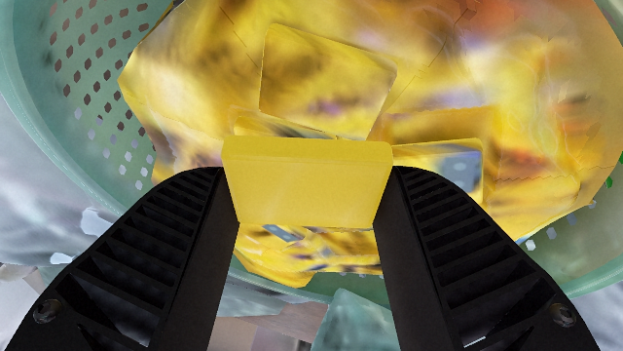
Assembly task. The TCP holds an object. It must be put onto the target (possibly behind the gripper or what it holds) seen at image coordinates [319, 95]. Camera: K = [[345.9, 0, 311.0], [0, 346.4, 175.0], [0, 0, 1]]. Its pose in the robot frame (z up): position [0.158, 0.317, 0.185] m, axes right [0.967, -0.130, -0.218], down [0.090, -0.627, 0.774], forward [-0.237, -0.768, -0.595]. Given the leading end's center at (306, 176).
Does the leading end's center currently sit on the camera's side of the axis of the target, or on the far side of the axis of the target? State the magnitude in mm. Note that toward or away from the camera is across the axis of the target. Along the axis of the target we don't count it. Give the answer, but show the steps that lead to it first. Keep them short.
Leading end at (306, 176), target at (319, 95)
Gap along the axis ≈ 30.4 mm
Pushed straight on, it lands at (327, 103)
Its miss has a component of 5.5 px away from the camera
Scale that way ≈ 2.4 px/mm
Offset = 5.5 / 2.4 = 2.3 mm
Answer: Far side, 2.3 mm
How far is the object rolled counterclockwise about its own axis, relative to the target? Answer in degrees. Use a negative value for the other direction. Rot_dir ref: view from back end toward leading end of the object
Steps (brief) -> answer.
Across its leading end, its midline runs from (233, 173) to (379, 179)
Matched to the target, that would run from (232, 166) to (376, 186)
So it's rolled about 9° counterclockwise
Answer: 9
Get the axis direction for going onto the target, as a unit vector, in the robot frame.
[0.00, 0.00, -1.00]
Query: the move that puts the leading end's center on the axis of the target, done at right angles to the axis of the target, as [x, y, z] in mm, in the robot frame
[-2.3, 3.2, 0.0]
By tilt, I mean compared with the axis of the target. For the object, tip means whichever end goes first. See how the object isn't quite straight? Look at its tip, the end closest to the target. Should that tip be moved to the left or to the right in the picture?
Right
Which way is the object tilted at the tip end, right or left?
Left
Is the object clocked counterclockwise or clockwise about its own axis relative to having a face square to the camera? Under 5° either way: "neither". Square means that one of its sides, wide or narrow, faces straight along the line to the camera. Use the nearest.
neither
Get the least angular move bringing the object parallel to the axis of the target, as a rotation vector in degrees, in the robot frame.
[-2, -11, 0]
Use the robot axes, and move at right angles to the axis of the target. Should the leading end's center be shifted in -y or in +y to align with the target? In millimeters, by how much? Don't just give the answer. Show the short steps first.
Move right ≈ -3.3 mm, along [0.94, -0.33, 0.00]
Move away from the camera ≈ -2.3 mm, along [-0.33, -0.94, 0.00]
y: -3.3 × -0.33 + -2.3 × -0.94 = 3.3 mm
Answer: +y, 3.3 mm
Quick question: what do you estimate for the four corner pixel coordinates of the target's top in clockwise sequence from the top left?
(263, 32), (399, 73), (363, 145), (256, 112)
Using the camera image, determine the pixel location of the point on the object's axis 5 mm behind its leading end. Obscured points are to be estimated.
(306, 191)
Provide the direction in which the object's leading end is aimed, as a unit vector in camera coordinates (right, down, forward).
[0.03, -0.80, 0.61]
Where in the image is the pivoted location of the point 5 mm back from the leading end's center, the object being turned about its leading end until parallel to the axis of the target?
(302, 191)
